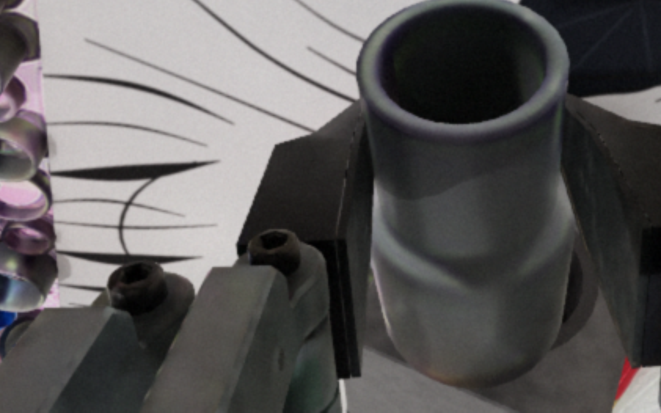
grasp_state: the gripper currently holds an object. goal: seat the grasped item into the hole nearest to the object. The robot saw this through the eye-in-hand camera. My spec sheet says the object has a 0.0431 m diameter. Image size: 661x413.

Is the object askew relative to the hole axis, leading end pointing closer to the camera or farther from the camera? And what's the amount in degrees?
5° farther
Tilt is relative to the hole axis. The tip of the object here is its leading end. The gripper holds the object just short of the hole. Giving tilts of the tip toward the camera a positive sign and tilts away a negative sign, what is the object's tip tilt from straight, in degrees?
-5°
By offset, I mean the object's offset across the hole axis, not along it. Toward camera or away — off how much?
30.0 mm toward the camera.
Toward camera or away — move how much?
30.0 mm away from the camera.
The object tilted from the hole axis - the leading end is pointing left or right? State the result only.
Right
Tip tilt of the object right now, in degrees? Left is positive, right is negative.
-4°
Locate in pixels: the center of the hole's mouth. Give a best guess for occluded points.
[504, 269]
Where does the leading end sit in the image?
[472, 298]
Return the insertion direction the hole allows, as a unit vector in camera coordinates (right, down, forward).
[-0.03, 0.74, 0.67]
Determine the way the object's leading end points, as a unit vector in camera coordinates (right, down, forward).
[0.07, 0.69, 0.72]
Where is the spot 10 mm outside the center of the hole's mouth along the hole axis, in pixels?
[507, 249]
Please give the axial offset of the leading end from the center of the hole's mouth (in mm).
28.7
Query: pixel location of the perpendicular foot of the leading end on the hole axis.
[514, 207]
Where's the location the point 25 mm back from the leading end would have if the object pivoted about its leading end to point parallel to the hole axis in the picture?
[479, 234]
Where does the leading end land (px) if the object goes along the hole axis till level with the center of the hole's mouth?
[465, 358]
